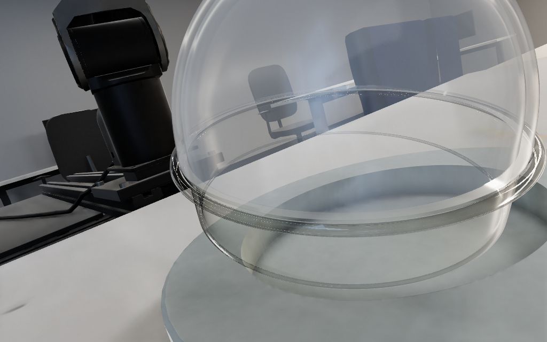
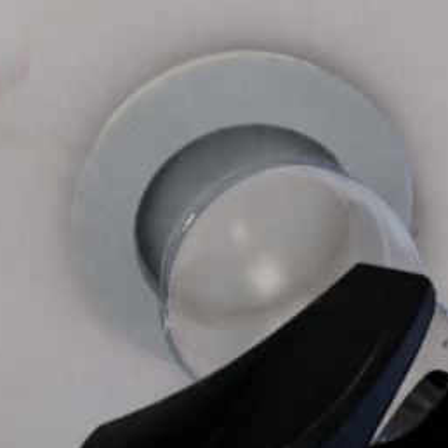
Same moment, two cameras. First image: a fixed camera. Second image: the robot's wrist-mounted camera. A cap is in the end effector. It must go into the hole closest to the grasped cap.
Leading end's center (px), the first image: (339, 183)
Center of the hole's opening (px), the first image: (376, 210)
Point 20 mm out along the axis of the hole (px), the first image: (362, 148)
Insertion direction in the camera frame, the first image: [0.27, 0.94, 0.20]
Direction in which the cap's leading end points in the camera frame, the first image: [0.11, 0.89, 0.44]
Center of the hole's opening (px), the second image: (250, 237)
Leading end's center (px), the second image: (269, 275)
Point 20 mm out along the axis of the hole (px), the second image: (259, 264)
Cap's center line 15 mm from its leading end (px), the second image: (288, 290)
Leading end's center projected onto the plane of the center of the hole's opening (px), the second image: (263, 258)
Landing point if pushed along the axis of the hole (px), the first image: (348, 223)

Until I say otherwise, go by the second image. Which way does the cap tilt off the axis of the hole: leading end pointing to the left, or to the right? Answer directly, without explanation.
Left

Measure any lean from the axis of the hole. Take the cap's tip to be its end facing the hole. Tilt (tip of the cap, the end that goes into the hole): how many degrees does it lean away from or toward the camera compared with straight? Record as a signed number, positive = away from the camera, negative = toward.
5°

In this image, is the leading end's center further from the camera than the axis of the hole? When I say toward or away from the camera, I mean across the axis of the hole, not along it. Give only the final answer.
Yes
